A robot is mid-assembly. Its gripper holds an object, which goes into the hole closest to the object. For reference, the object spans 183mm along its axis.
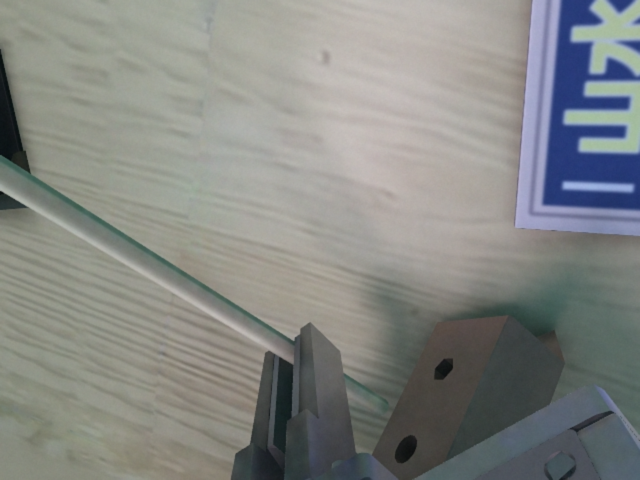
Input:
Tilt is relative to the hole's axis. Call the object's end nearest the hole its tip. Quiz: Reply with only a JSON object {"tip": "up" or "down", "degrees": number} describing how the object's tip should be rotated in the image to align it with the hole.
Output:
{"tip": "down", "degrees": 4}
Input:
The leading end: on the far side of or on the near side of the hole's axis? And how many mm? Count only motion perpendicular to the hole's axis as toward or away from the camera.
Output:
8.6 mm to the far side
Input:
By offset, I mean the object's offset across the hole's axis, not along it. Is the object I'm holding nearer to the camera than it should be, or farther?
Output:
It's farther than it should be.
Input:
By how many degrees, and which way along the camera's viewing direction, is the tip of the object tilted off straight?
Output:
23° away from the camera
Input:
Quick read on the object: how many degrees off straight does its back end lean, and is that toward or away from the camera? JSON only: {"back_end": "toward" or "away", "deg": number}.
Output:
{"back_end": "toward", "deg": 23}
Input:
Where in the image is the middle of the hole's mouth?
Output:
(405, 449)
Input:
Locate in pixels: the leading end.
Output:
(382, 407)
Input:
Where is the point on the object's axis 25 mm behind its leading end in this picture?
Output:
(343, 383)
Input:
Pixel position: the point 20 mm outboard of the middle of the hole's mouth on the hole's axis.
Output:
(365, 419)
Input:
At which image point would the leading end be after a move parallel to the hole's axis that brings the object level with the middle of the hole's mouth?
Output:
(405, 425)
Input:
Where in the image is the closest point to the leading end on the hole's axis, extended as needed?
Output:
(381, 430)
